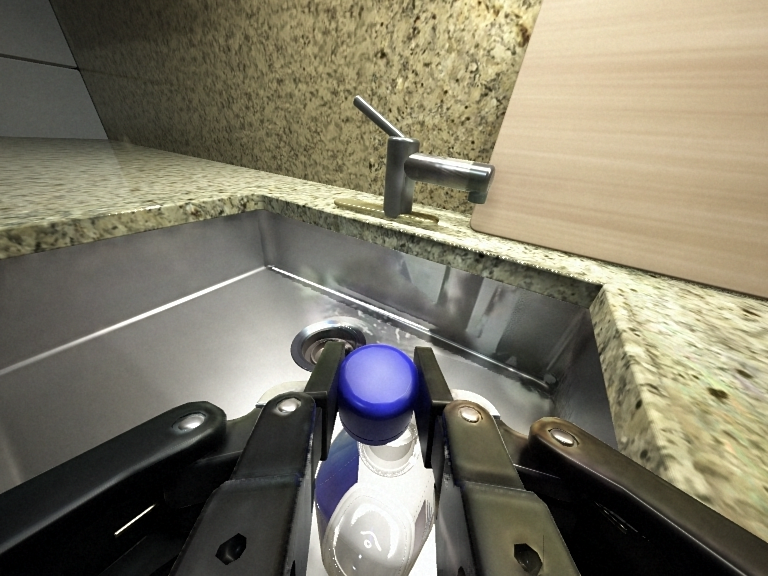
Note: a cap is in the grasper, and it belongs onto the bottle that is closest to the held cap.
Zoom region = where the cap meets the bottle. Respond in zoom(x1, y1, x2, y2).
zoom(310, 330, 460, 480)
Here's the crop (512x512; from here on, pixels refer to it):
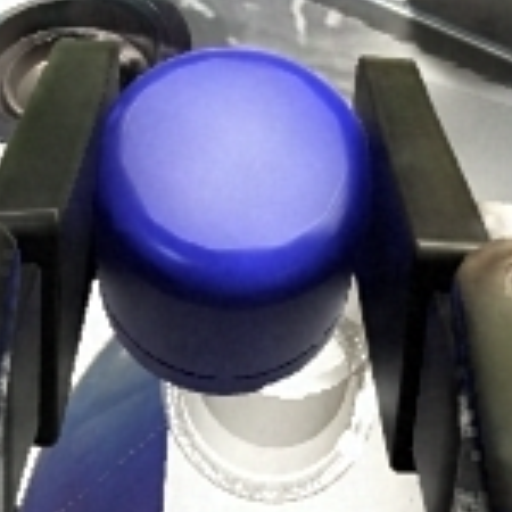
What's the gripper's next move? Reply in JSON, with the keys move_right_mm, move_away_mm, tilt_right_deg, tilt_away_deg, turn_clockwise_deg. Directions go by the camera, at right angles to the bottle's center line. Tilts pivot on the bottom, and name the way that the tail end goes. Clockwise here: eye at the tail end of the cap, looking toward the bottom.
{"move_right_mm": 7.9, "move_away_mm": 4.6, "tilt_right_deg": 0, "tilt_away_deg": 4, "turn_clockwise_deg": 0}
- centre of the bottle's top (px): (284, 291)
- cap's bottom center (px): (224, 258)
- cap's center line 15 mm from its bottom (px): (231, 184)
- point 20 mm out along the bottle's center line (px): (301, 192)
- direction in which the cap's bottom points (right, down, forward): [-0.07, 0.81, 0.58]
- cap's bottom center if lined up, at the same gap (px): (293, 235)
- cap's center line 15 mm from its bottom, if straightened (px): (232, 175)
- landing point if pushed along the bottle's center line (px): (218, 315)
